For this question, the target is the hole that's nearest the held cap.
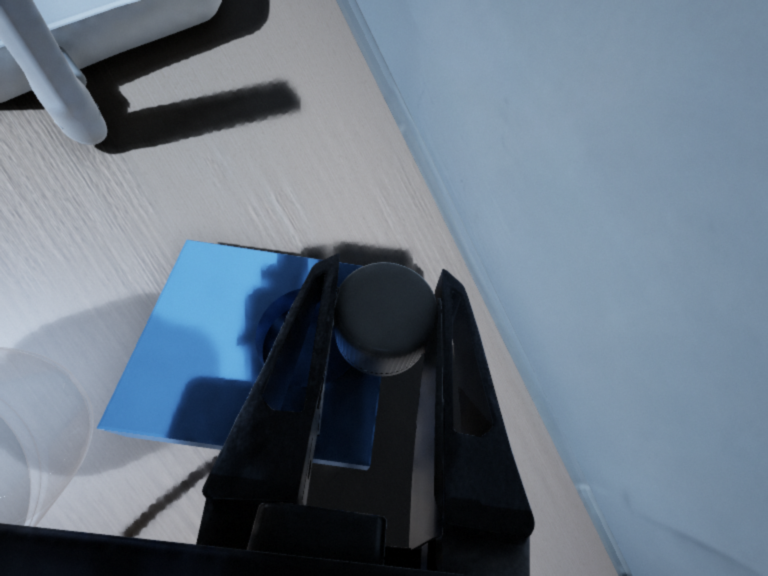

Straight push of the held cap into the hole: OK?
No. Shift the held cap 22.8 mm left. Then slide it straight in.
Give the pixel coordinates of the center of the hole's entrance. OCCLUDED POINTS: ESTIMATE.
(310, 333)
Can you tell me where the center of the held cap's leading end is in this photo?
(381, 330)
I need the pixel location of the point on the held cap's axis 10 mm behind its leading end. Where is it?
(384, 318)
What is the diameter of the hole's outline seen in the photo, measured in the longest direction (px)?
109
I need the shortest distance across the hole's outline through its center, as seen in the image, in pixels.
98
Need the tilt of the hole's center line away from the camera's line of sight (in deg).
23
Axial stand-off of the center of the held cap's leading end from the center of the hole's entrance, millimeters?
2.2 mm
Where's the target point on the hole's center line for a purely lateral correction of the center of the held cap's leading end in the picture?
(309, 330)
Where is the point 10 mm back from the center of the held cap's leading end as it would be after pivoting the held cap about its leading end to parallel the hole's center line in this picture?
(384, 317)
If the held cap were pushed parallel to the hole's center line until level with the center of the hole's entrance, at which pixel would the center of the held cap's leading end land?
(381, 333)
